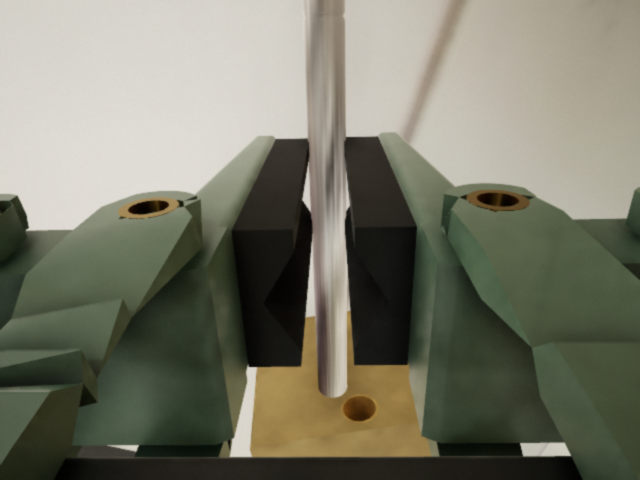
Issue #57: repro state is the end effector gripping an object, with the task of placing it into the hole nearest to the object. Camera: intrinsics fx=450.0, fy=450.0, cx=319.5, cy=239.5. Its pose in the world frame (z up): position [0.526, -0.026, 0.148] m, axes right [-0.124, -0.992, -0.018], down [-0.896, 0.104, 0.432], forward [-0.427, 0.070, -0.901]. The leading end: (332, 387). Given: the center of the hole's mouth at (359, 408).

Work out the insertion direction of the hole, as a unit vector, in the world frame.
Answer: [-1.00, 0.00, 0.00]

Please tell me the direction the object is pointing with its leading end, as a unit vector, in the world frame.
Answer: [-1.00, 0.09, -0.01]

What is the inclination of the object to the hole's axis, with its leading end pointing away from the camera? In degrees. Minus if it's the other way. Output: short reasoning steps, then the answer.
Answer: Leading end at (332, 387)
50 mm back along its center line: (328, 227)
If it were straight, that would be at (308, 228)
The difference has a component of 1.2 px toward the camera
At about 1.71 px/mm, that's 1.2 / 1.71 = 0.7 mm
Its rear end leans asin(0.7 / 50) = 1° that way, so its leading end points away from the camera
So: 1

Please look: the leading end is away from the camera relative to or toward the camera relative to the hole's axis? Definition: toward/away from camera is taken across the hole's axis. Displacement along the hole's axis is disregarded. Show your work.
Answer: Leading end at (332, 387), hole at (359, 408)
Gap along the axis ≈ 7.7 mm
Pushed straight in, it lands at (335, 407)
Its miss has a component of 3.6 px away from the camera
Scale that way ≈ 2.65 px/mm
Offset = 3.6 / 2.65 = 1.4 mm
So: Away

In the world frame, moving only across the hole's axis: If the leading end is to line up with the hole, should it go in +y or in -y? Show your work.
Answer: Move right ≈ 6.8 mm, along [0.00, -1.00, -0.06]
Move away from the camera ≈ -1.4 mm, along [0.00, 0.06, -1.00]
y: 6.8 × -1.0 + -1.4 × 0.06 = -6.9 mm
So: -y

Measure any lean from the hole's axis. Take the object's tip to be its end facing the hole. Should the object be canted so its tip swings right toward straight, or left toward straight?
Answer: Right
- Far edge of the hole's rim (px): (357, 396)
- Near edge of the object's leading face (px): (333, 398)
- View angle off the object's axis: 46°
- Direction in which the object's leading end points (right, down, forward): [0.03, 0.90, 0.44]
